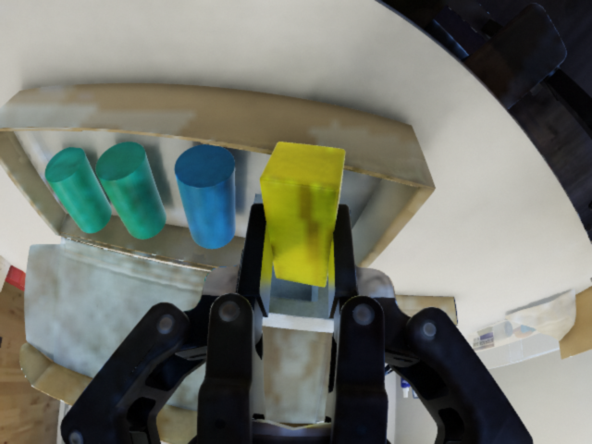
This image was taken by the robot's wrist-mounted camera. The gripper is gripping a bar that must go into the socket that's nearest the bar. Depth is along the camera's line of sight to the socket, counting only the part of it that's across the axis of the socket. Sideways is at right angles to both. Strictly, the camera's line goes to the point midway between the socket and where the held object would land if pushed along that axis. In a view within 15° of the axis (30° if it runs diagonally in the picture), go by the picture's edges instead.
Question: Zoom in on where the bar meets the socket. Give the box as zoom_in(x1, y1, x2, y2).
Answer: zoom_in(180, 100, 410, 330)
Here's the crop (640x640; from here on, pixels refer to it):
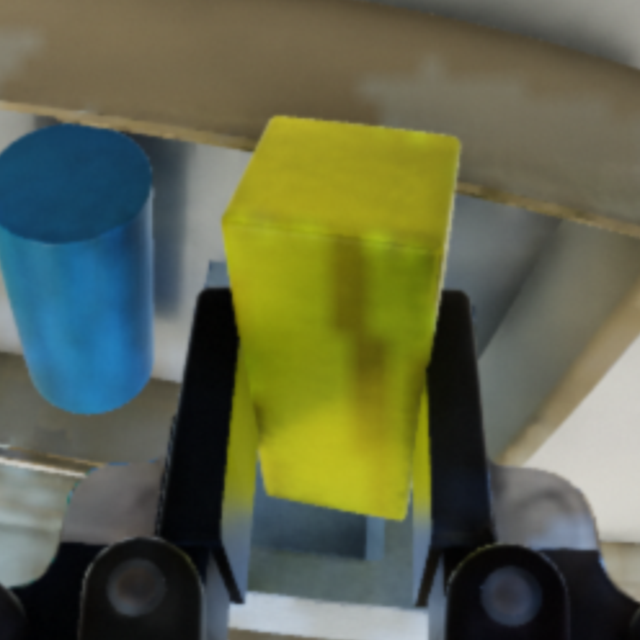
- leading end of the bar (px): [346, 458]
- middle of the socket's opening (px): [312, 488]
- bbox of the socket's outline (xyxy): [228, 417, 387, 562]
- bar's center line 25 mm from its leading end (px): [347, 368]
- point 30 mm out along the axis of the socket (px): [345, 415]
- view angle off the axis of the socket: 24°
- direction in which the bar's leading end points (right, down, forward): [0.02, 0.64, 0.76]
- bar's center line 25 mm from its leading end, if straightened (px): [382, 386]
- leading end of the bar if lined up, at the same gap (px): [325, 458]
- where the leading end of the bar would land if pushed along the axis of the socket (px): [331, 488]
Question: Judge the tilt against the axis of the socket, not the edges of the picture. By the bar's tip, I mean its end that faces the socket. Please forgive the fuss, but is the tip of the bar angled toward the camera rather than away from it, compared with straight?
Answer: Yes
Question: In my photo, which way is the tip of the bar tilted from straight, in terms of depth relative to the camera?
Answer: Toward the camera
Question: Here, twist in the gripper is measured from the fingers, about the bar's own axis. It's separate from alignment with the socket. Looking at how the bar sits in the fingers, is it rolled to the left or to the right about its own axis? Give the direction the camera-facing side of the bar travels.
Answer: left
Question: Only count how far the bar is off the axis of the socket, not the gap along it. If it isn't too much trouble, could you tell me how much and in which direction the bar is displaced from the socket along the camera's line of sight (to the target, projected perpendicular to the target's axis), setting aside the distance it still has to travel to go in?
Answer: 1.8 mm away from the camera
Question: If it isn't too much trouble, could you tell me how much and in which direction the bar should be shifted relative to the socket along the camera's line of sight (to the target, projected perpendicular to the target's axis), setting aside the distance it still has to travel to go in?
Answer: 1.8 mm toward the camera
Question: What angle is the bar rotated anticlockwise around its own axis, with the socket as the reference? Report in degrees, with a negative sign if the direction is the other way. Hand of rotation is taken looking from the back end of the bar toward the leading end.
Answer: -9
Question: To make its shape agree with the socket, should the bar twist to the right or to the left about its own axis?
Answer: right
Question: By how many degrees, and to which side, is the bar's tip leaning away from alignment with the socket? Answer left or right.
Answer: 13 degrees, right
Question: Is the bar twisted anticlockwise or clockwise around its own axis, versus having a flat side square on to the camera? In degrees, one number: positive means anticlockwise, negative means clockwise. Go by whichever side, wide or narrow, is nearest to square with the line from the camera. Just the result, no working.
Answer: -11
